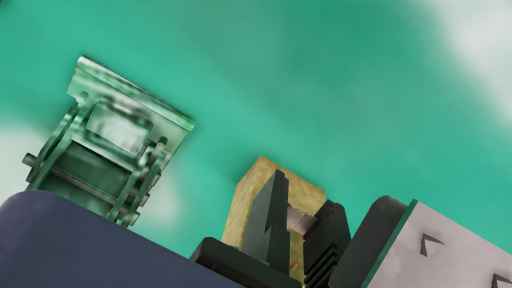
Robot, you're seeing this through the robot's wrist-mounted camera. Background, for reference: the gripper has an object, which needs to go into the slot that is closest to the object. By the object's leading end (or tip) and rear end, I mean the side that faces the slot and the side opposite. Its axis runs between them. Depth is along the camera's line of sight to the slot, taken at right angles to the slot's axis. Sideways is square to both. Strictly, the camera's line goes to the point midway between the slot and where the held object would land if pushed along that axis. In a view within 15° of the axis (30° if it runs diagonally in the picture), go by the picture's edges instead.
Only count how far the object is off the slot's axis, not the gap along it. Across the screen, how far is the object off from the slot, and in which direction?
6 mm to the left
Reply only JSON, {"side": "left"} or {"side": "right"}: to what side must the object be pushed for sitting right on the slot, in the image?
{"side": "right"}
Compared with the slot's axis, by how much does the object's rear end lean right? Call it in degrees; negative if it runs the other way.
-0.1
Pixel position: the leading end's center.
(284,224)
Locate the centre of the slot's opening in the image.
(275,257)
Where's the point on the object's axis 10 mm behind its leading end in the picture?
(299,208)
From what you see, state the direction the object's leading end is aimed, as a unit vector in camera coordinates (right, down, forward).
[-0.49, 0.64, 0.59]
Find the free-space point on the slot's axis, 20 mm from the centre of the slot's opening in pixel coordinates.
(304,229)
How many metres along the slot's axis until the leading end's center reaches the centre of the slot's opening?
0.018 m
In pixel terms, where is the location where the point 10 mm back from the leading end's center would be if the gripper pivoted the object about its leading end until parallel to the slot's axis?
(299,208)
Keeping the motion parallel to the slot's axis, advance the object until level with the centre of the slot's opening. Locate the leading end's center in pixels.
(260,249)
